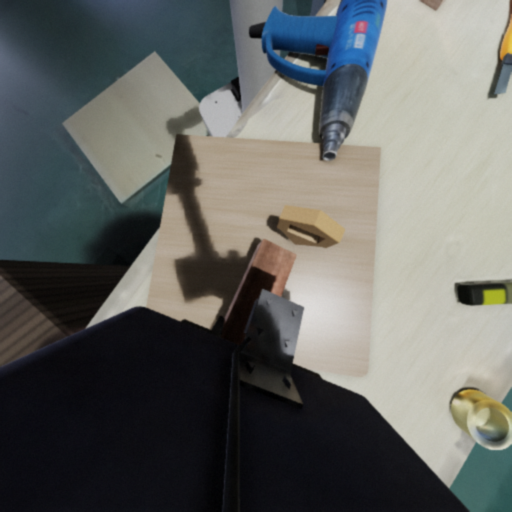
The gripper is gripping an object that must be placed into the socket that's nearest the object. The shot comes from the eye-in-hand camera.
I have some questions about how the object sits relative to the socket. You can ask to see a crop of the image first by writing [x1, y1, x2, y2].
[200, 170, 410, 380]
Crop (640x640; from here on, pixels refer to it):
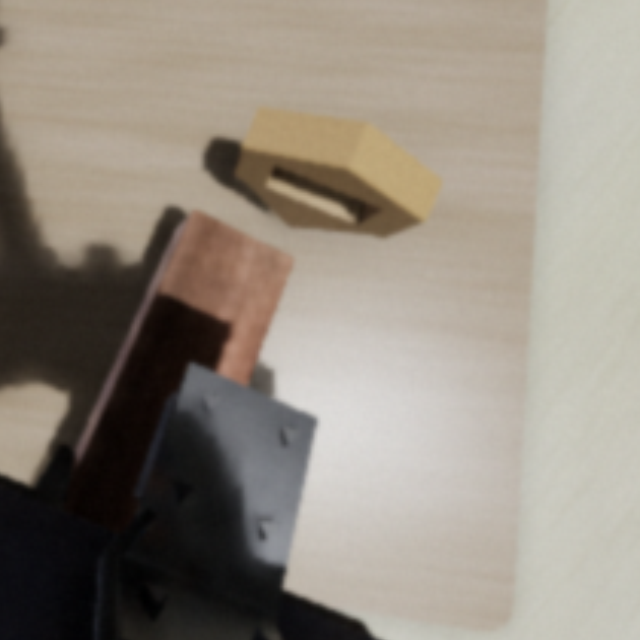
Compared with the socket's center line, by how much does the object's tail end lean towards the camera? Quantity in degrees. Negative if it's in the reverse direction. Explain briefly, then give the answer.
If it were straight, the object would be seen about 82° from end-on
It's seen about 71° from end-on
Its tail end leans 82 - 71 = 11° closer to the camera, so its leading end points farther from the camera
=> 11
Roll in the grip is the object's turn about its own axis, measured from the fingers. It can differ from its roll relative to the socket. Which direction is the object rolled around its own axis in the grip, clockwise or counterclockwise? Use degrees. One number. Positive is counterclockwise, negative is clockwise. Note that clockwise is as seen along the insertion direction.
-2
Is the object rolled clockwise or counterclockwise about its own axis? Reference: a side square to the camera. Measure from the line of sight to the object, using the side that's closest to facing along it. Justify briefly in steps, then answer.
Across its leading end, its midline runs from (184, 218) to (279, 265)
Square to the camera, that would run from (182, 221) to (282, 262)
So it's rolled about 12° clockwise
=> Clockwise
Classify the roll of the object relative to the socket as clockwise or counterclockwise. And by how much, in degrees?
12° clockwise
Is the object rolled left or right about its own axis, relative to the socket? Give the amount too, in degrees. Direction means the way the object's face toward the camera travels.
12° right
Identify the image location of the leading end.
(232, 242)
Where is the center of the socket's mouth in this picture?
(318, 197)
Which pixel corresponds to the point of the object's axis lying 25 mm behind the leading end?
(206, 302)
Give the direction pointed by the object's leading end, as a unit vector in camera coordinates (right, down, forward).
[0.40, -0.89, 0.24]
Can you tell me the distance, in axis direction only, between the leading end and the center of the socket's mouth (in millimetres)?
30.1
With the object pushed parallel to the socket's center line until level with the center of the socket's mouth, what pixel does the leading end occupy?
(264, 169)
